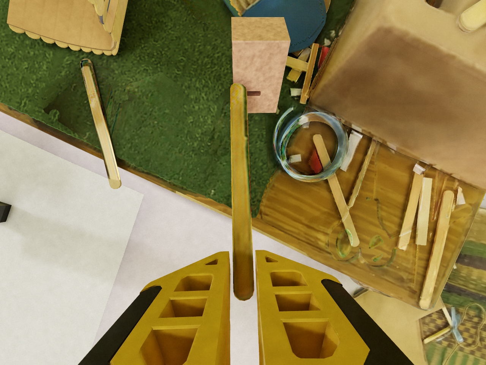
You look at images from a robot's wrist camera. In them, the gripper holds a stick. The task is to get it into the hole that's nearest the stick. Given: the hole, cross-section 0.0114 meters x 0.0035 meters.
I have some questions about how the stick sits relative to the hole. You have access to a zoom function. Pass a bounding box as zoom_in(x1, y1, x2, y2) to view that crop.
zoom_in(190, 40, 300, 150)
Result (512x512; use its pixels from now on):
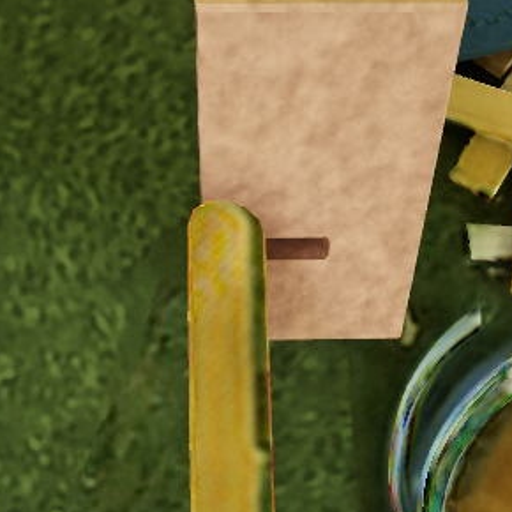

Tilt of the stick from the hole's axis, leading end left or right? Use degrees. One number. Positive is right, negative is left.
+2

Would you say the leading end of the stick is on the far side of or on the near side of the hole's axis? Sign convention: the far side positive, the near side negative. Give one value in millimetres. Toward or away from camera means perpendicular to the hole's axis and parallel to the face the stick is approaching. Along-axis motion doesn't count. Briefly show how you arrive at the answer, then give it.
Leading end at [225, 203], hole at [287, 249]
Gap along the axis ≈ 2.8 mm
Pushed straight in, it lands at [224, 189]
Its miss has a component of 65.2 px to the near side
Scale that way ≈ 6.82 px/mm
Offset = 65.2 / 6.82 = 9.6 mm
Answer: -9.6

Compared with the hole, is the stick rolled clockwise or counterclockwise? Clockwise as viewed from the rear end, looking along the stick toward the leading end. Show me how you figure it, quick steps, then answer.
Across its leading end, its midline runs from [197, 199] to [252, 207]
Matched to the hole, that would run from [196, 203] to [253, 202]
So it's rolled about 12° clockwise
Answer: Clockwise

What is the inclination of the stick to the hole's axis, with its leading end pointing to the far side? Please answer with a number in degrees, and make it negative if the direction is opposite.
-16

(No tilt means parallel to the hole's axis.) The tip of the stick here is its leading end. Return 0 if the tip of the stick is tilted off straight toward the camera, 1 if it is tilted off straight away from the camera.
0
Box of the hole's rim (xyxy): [245, 237, 329, 260]
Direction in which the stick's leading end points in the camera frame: [-0.03, -0.97, 0.23]
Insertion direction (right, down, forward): [-0.04, -0.88, 0.48]
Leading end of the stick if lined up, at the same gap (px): [288, 262]
